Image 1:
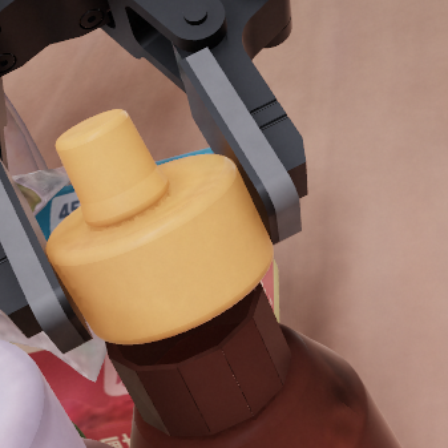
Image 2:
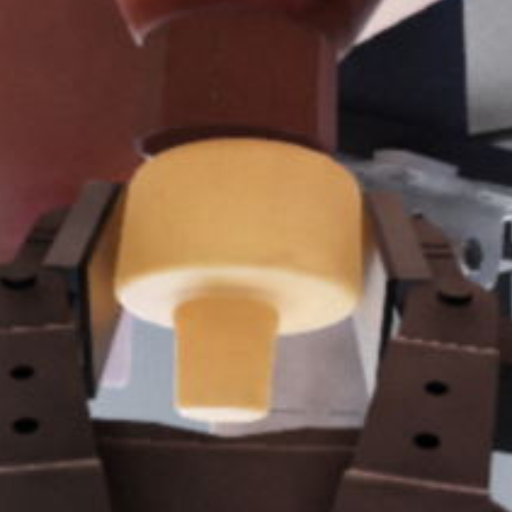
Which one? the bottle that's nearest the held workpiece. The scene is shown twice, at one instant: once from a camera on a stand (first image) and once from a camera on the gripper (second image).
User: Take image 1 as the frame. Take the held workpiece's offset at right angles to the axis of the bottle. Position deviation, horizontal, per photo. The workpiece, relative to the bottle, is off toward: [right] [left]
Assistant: Right
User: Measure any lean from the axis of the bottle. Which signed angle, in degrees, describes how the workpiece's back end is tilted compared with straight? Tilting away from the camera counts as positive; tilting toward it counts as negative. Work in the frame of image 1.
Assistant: +11.8°
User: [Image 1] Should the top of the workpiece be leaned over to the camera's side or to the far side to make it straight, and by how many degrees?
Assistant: To the camera's side, 11.8 degrees.
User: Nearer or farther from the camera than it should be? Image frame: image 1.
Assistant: nearer
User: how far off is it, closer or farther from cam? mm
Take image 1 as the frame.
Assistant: closer, 2.5 mm
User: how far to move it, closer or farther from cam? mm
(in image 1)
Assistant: farther, 2.5 mm
